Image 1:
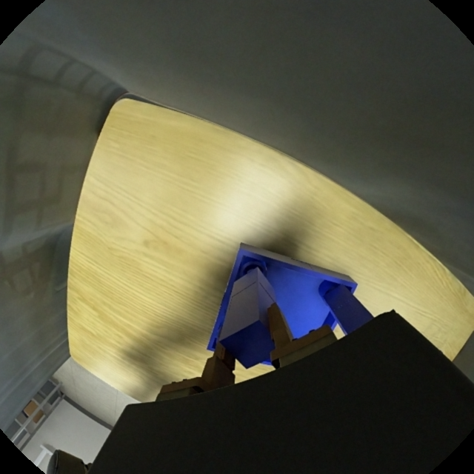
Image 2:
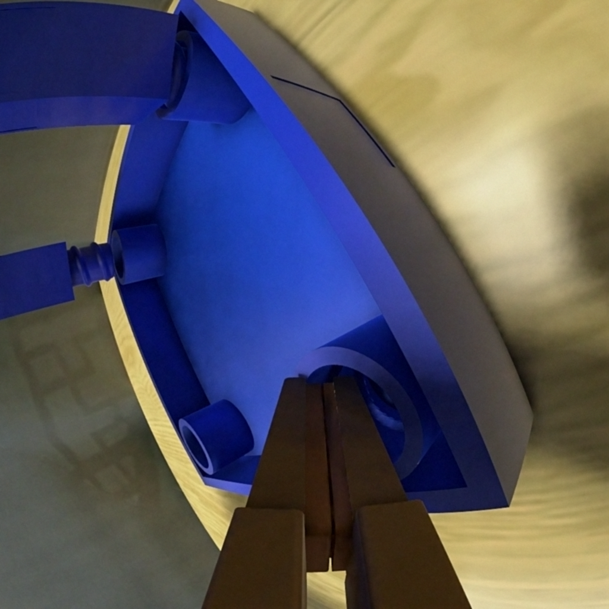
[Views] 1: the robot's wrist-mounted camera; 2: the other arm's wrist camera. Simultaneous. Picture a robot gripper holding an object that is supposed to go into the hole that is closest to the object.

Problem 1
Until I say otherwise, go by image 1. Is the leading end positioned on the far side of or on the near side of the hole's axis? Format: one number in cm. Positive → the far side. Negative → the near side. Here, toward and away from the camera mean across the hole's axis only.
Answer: +0.18
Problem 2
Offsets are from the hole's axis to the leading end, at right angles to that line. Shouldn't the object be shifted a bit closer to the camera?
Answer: Yes
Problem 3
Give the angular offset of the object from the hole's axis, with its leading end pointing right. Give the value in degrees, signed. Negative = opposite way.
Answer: +1
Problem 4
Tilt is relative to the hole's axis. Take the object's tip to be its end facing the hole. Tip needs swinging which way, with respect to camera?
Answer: Toward the camera.
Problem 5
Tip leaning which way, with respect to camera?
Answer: Away from the camera.
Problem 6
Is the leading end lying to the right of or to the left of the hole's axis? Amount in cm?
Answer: Right, 0.06 cm
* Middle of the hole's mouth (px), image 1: [253, 274]
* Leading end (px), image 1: [254, 277]
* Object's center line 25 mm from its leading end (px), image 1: [253, 285]
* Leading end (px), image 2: [110, 260]
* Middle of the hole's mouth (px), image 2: [117, 257]
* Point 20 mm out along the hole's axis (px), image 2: [85, 264]
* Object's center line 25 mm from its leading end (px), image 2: [69, 268]
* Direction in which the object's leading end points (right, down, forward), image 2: [0.71, -0.22, 0.67]
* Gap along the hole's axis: 0.47 cm
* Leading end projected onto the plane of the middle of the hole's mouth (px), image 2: [118, 258]
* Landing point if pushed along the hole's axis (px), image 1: [254, 275]
